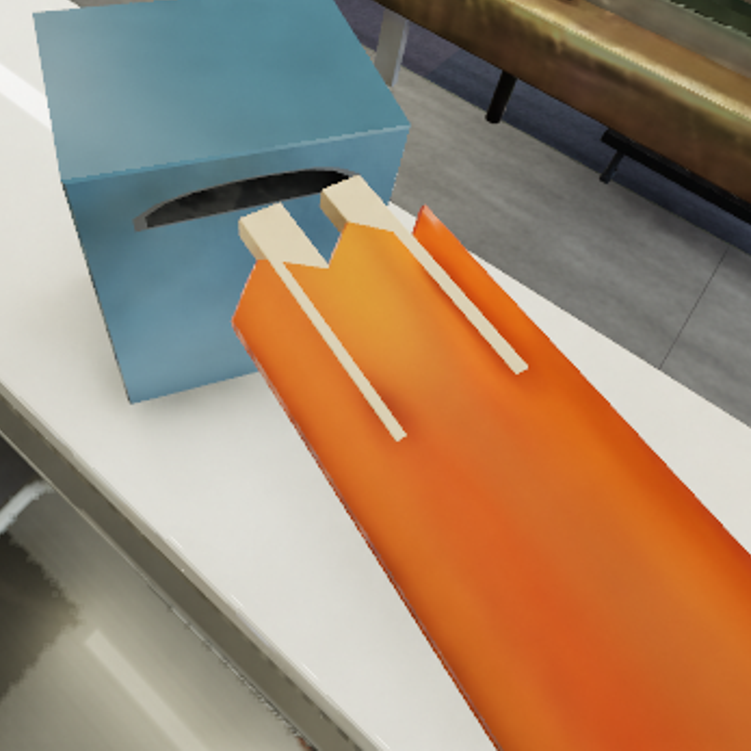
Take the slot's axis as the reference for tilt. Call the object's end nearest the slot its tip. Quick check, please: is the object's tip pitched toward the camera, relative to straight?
Yes
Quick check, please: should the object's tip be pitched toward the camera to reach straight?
No
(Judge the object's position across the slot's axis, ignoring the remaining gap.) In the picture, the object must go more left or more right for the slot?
More left
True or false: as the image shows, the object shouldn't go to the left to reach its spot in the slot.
False
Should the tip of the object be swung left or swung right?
It should be swung right.
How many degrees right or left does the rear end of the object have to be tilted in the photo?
12° left.
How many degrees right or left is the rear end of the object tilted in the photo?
12° right.
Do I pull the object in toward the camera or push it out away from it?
Push it out away from the camera, 7.7 mm.
